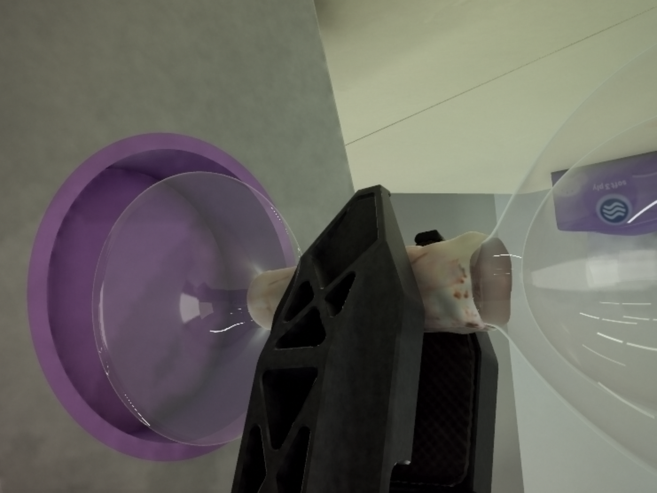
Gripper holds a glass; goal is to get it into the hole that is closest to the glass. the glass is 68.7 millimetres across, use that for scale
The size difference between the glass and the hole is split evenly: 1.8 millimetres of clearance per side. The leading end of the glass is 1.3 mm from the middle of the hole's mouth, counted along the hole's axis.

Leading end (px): [215, 304]
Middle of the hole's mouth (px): [187, 292]
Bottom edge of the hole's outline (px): [197, 439]
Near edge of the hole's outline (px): [46, 302]
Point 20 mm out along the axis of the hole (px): [241, 286]
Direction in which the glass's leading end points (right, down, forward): [-0.74, 0.12, 0.67]
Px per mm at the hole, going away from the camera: 3.3
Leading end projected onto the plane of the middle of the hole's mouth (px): [211, 305]

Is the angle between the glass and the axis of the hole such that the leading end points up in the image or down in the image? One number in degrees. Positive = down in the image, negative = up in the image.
0

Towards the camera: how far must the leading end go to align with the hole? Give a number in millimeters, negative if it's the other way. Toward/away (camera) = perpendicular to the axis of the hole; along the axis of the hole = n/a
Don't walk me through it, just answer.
7.3
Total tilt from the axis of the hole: 1 deg
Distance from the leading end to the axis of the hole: 8.2 mm
